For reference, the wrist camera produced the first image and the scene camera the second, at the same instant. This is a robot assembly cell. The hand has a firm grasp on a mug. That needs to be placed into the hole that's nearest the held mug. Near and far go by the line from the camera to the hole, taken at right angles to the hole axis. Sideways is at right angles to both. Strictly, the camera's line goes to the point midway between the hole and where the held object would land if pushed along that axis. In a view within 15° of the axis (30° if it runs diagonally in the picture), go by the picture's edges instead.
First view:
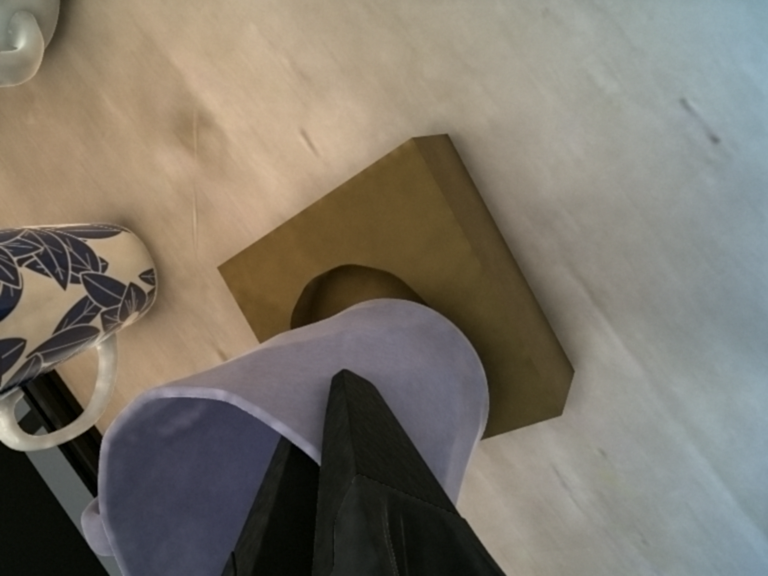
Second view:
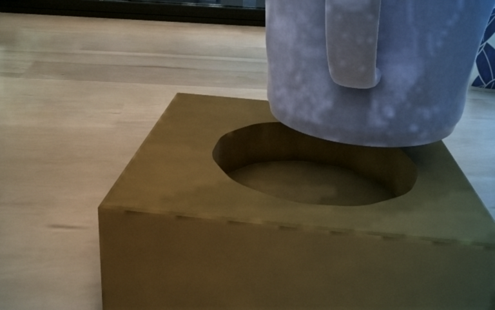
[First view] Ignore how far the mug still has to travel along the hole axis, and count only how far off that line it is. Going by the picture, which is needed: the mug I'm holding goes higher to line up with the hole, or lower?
higher
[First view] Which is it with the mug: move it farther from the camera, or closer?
Move it farther from the camera, 11.0 mm.
